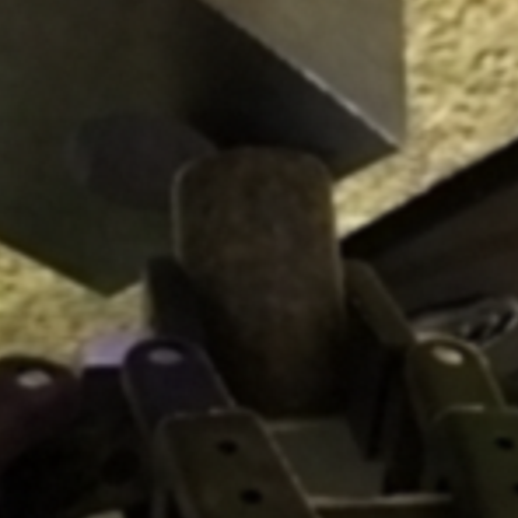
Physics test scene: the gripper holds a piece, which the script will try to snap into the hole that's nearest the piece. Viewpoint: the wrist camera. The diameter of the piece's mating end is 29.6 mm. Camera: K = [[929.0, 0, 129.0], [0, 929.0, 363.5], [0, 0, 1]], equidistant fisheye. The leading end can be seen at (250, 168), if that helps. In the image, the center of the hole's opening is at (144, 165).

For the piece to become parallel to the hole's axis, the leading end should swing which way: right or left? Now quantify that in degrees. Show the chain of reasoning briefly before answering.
Leading end at (250, 168)
30 mm back along its center line: (261, 326)
If it were straight, that would be at (232, 308)
The difference has a component of 35.1 px right
At about 5.73 px/mm, that's 35.1 / 5.73 = 6.1 mm
Its back end leans asin(6.1 / 30) = 12° that way, so its leading end points left
So: right, 12 degrees

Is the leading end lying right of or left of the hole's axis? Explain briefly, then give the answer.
Leading end at (250, 168), hole at (144, 165)
Gap along the axis ≈ 4.2 mm
Pushed straight in, it lands at (252, 150)
Its miss has a component of 104.0 px right
Scale that way ≈ 5.2 px/mm
Offset = 104.0 / 5.2 = 20.0 mm
So: right

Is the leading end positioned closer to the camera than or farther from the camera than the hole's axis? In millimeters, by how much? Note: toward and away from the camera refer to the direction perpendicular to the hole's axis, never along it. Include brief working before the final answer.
Leading end at (250, 168), hole at (144, 165)
Gap along the axis ≈ 4.2 mm
Pushed straight in, it lands at (252, 150)
Its miss has a component of 31.9 px closer to the camera
Scale that way ≈ 3.15 px/mm
Offset = 31.9 / 3.15 = 10.1 mm
So: closer, 10.1 mm

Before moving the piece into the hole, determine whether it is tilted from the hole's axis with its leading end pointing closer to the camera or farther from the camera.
closer
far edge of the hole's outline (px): (140, 211)
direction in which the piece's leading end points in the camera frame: [-0.04, -0.99, 0.15]
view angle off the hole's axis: 53 degrees
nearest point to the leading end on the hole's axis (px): (141, 182)
